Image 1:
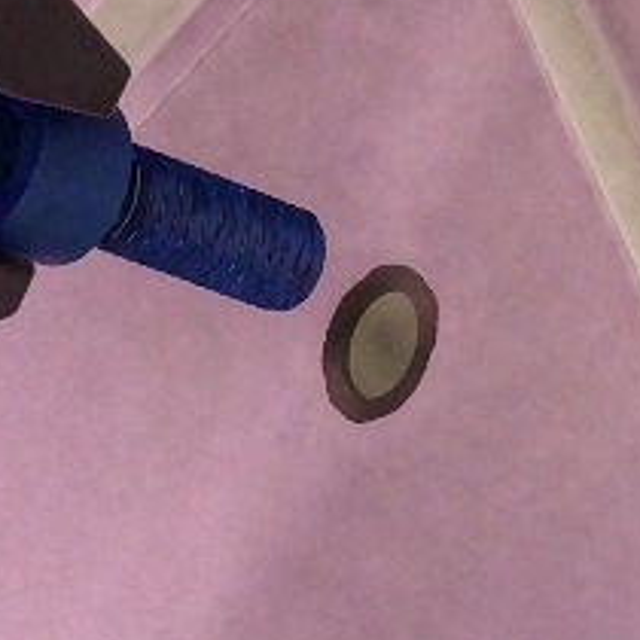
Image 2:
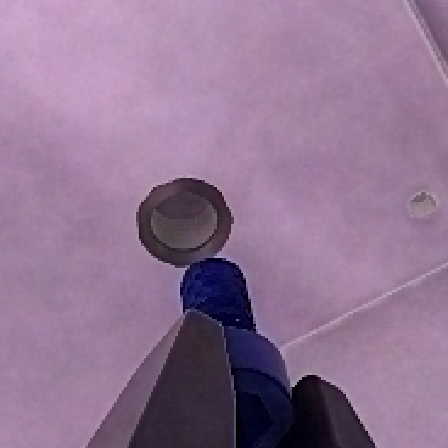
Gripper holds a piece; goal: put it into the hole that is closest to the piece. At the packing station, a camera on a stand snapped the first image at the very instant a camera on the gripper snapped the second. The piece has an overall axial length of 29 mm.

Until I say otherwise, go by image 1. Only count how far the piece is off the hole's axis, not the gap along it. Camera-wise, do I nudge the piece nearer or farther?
farther
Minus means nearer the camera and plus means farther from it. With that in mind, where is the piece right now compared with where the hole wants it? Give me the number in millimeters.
-1.2 mm
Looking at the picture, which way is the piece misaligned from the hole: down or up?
Up
